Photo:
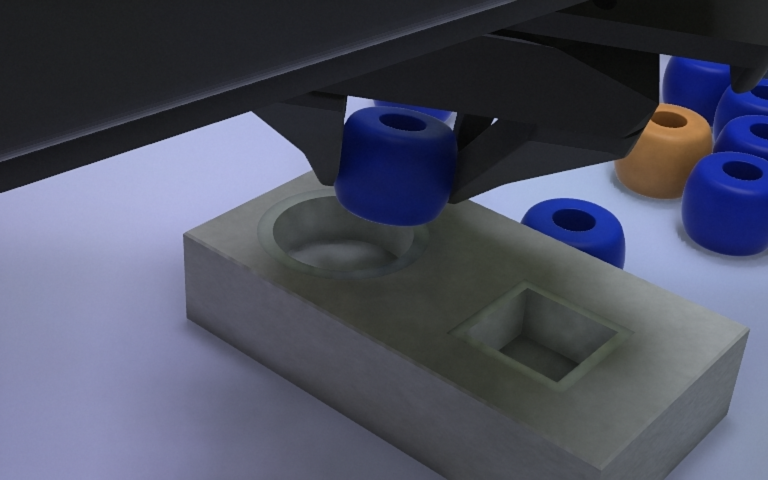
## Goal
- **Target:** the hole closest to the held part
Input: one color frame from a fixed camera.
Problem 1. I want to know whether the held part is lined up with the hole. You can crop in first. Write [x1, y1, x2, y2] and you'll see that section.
[180, 0, 600, 420]
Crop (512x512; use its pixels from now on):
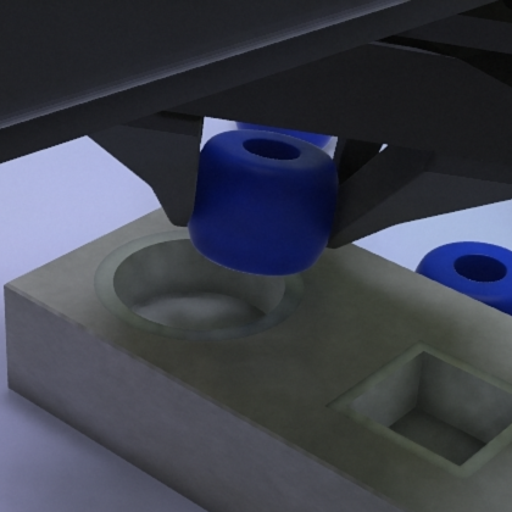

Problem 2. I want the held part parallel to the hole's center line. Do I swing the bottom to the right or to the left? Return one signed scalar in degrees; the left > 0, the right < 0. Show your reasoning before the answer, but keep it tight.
Bottom at (252, 252)
20 mm back along its center line: (270, 154)
If it were straight, that would be at (258, 159)
The difference has a component of 11.9 px to the right
At about 5.4 px/mm, that's 11.9 / 5.4 = 2.2 mm
Its tail end leans asin(2.2 / 20) = 6° that way, so its bottom points to the left
=> -6

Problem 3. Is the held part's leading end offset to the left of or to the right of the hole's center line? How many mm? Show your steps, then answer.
Bottom at (252, 252), hole at (199, 282)
Gap along the axis ≈ 7.1 mm
Pushed straight in, it lands at (250, 284)
Its miss has a component of 51.7 px to the right
Scale that way ≈ 5.15 px/mm
Offset = 51.7 / 5.15 = 10.0 mm
=> 10.0 mm right

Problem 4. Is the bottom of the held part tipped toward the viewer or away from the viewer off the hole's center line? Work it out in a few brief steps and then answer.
Bottom at (252, 252)
20 mm back along its center line: (270, 154)
If it were straight, that would be at (258, 159)
The difference has a component of 7.1 px away from the viewer
At about 2.46 px/mm, that's 7.1 / 2.46 = 2.9 mm
Its tail end leans asin(2.9 / 20) = 8° that way, so its bottom points toward the viewer
=> toward

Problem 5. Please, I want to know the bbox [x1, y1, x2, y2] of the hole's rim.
[113, 238, 284, 330]

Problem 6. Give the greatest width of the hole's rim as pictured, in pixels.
172

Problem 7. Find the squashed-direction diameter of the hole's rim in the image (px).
91

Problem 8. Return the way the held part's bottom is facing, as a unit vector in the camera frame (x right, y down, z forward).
[-0.16, 0.90, 0.40]
